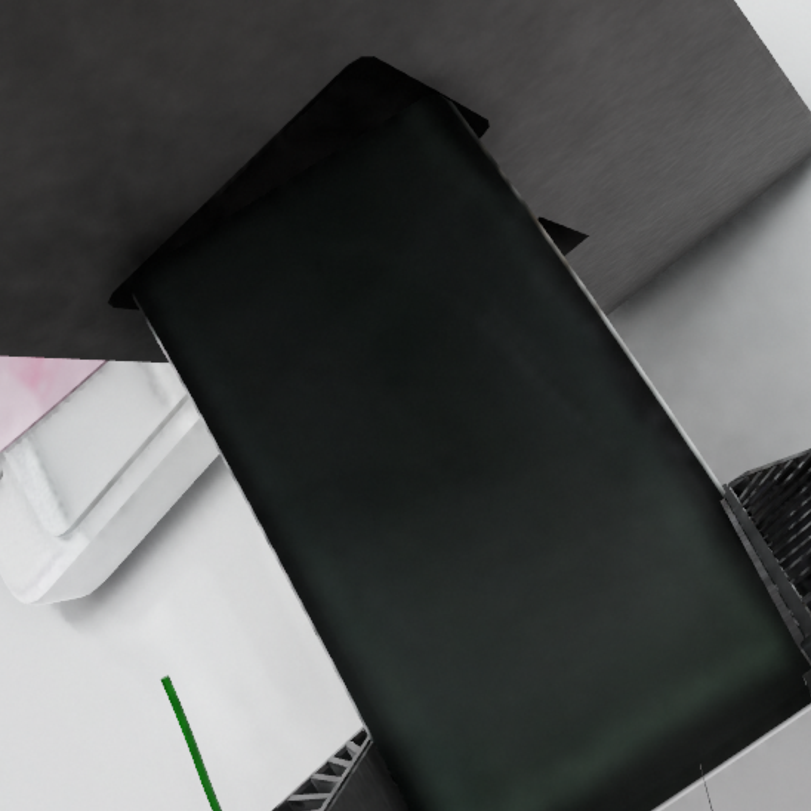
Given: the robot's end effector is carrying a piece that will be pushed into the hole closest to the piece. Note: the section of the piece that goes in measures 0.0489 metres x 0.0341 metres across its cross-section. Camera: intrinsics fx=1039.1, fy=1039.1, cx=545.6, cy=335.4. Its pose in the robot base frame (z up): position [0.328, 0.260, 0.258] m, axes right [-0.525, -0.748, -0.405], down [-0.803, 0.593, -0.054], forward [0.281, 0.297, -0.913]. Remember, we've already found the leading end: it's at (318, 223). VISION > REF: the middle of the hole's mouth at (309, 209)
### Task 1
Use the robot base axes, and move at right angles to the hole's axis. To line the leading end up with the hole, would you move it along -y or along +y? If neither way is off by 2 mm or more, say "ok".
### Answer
ok
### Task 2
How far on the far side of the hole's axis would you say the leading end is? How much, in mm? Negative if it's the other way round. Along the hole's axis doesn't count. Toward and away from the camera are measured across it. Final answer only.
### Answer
3.0
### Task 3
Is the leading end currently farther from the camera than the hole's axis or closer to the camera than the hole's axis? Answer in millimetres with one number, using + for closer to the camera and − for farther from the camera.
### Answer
-3.0
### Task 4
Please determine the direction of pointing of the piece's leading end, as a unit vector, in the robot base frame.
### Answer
[1.00, 0.00, 0.01]
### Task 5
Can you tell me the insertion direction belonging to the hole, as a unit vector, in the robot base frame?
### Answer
[1.00, 0.00, 0.00]
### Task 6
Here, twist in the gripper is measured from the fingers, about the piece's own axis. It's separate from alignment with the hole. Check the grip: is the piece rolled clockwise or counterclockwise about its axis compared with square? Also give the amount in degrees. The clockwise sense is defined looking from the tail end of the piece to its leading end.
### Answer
clockwise, 8 deg
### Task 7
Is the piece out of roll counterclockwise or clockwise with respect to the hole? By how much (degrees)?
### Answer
clockwise, 21 deg
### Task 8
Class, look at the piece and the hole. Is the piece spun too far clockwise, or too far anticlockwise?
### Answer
clockwise
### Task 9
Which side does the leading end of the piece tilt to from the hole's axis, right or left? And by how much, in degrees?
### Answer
0 deg
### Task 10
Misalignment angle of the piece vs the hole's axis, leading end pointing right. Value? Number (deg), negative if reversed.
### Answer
0
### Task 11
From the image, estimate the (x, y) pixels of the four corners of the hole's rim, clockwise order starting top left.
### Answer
(98, 306), (362, 50), (497, 123), (271, 323)
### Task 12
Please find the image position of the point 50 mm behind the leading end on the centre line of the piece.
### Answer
(498, 517)
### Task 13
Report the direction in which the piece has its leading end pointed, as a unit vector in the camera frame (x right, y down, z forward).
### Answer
[-0.53, -0.80, 0.28]
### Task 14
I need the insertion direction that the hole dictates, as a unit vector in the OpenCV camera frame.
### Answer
[-0.53, -0.80, 0.28]
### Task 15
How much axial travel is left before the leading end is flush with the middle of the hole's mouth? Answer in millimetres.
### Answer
1.1 mm
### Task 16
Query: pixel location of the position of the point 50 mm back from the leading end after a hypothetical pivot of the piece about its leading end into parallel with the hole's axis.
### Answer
(496, 518)
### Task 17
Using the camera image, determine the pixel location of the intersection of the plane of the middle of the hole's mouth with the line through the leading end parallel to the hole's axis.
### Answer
(315, 217)
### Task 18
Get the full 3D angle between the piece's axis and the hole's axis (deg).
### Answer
0 deg
